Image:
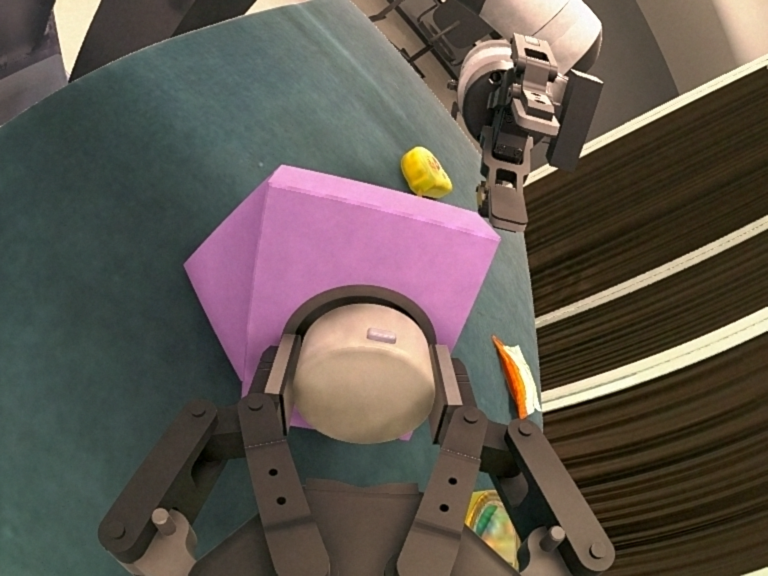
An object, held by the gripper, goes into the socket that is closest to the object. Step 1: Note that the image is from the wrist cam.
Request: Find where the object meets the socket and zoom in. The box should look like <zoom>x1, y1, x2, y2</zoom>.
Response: <zoom>210, 210, 440, 440</zoom>
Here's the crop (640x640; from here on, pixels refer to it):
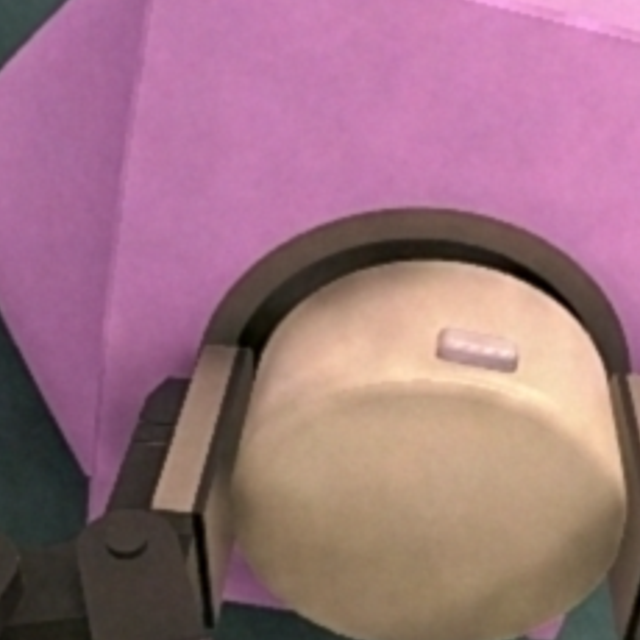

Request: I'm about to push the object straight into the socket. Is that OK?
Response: No. Swing the object's tail end 4 deg right, pivoting on its leading end. Move the object 2.6 mm left. Then slide it straight in.

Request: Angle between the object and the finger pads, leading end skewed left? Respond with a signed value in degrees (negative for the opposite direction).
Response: 0

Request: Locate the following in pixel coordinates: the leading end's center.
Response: (431, 409)

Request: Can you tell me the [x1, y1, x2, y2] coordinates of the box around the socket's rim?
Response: [227, 238, 599, 531]

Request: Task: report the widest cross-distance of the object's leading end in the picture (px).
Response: 352 px

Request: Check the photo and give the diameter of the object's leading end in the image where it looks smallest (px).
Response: 270 px

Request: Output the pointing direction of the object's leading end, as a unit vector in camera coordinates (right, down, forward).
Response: [-0.02, -0.50, 0.87]

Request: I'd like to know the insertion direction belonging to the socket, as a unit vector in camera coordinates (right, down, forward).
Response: [-0.09, -0.48, 0.87]

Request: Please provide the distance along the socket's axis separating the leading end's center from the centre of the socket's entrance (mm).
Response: 3.4 mm

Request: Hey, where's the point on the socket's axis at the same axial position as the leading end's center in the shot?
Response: (414, 414)

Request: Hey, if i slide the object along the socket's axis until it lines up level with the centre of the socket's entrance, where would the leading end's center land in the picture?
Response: (430, 395)

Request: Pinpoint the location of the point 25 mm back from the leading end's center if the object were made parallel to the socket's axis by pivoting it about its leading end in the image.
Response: (441, 524)

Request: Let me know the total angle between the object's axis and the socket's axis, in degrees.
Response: 4 deg
